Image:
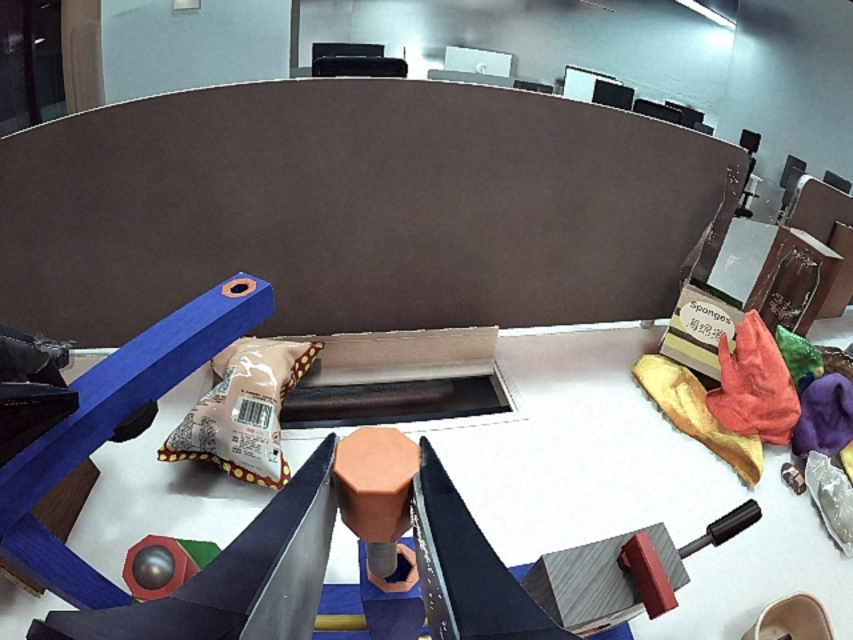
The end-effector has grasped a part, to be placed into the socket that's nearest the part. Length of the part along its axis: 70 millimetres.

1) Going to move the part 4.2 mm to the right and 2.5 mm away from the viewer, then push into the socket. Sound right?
Not yet. Tilt the part's upper end 2.1° toward the viewer, pivoting on its bottom. Then make that move, and guide it straight in.

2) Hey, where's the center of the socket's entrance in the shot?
[394, 567]

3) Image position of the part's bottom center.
[382, 570]

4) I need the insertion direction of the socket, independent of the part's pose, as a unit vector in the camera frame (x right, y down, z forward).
[-0.07, 0.81, 0.58]

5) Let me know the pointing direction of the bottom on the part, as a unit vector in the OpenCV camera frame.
[-0.06, 0.83, 0.55]

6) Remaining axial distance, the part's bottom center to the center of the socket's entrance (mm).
4.0 mm

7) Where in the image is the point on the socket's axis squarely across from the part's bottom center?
[394, 563]

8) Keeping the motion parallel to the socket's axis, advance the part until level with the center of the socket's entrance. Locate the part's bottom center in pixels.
[382, 573]

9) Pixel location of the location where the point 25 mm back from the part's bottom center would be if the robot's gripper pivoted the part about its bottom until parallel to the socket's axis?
[381, 544]
